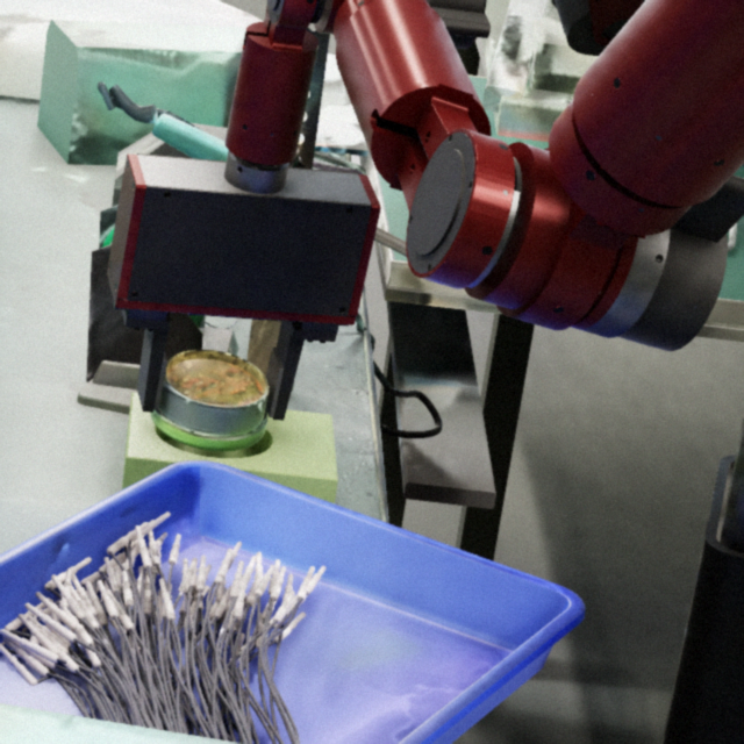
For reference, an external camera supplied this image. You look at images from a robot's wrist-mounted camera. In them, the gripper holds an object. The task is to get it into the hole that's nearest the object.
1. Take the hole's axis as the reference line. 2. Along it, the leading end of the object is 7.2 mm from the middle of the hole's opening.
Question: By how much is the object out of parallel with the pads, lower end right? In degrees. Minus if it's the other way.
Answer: 0
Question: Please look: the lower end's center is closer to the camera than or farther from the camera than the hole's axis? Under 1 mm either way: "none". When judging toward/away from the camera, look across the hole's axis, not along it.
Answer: farther
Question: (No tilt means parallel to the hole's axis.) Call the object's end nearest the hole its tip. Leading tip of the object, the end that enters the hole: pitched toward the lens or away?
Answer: Away
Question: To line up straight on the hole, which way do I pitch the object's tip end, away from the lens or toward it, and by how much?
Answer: Toward the lens, 10°
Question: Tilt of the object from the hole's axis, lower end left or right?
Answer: left
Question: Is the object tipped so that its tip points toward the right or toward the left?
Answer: Its tip points toward the left.
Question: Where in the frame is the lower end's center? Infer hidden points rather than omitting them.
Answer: (207, 419)
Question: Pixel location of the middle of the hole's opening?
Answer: (213, 433)
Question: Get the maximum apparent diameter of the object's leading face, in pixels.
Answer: 117
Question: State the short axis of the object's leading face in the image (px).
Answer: 63
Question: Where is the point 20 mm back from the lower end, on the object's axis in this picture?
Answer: (213, 393)
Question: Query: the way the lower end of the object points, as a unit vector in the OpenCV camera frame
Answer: [-0.20, 0.83, 0.51]
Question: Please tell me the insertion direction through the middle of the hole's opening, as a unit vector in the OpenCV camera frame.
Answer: [-0.14, 0.92, 0.36]
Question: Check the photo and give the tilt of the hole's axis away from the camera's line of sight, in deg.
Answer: 67
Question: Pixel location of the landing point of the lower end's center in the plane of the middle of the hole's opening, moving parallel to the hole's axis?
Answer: (206, 429)
